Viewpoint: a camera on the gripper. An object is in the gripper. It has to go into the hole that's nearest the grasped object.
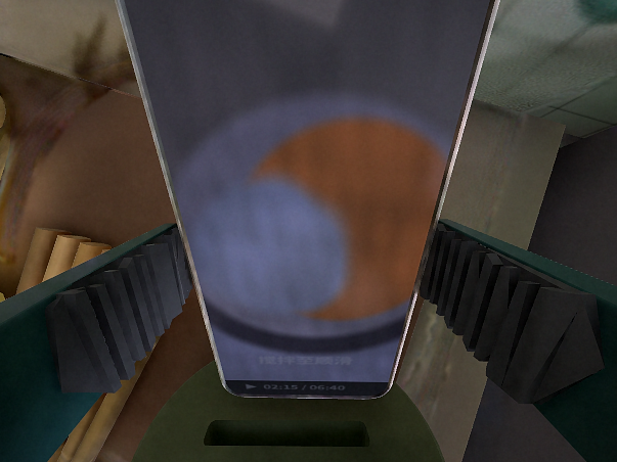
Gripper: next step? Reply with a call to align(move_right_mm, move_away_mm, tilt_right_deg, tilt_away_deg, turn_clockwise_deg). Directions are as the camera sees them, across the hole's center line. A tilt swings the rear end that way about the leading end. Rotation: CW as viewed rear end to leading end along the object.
align(-9.9, -6.9, 0, 11, -1)
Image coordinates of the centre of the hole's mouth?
(286, 432)
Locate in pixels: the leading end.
(305, 388)
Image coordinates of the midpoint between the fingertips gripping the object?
(303, 256)
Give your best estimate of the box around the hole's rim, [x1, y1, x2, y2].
[201, 420, 371, 446]
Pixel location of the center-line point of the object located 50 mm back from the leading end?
(304, 312)
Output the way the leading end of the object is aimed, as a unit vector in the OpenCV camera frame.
[0.03, 0.88, 0.48]
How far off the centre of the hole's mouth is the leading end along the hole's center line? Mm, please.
19 mm
